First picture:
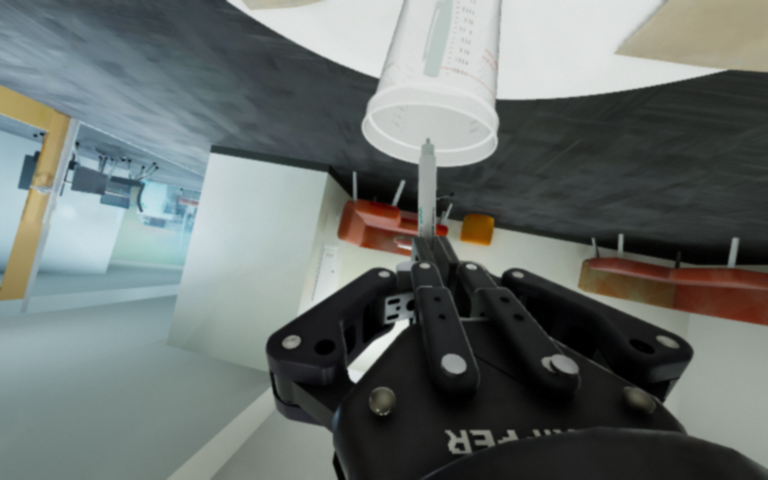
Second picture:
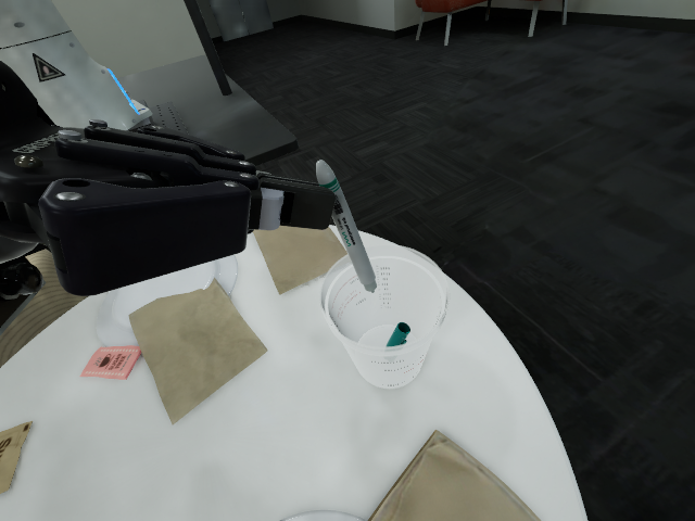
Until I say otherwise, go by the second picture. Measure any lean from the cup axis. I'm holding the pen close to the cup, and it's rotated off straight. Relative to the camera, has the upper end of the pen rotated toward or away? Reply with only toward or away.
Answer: away
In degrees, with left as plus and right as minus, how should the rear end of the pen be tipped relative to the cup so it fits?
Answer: -10°
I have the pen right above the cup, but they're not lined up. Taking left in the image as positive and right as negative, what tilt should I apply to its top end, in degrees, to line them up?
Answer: -10°
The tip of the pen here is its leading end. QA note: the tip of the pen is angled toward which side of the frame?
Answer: Right
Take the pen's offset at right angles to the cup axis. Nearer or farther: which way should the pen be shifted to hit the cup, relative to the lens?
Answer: Farther
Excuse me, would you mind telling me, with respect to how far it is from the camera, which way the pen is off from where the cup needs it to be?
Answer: Too near the camera
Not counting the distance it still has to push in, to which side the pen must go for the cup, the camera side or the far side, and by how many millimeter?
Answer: To the far side, 3 mm.
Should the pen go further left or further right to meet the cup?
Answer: right
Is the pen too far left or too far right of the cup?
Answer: left
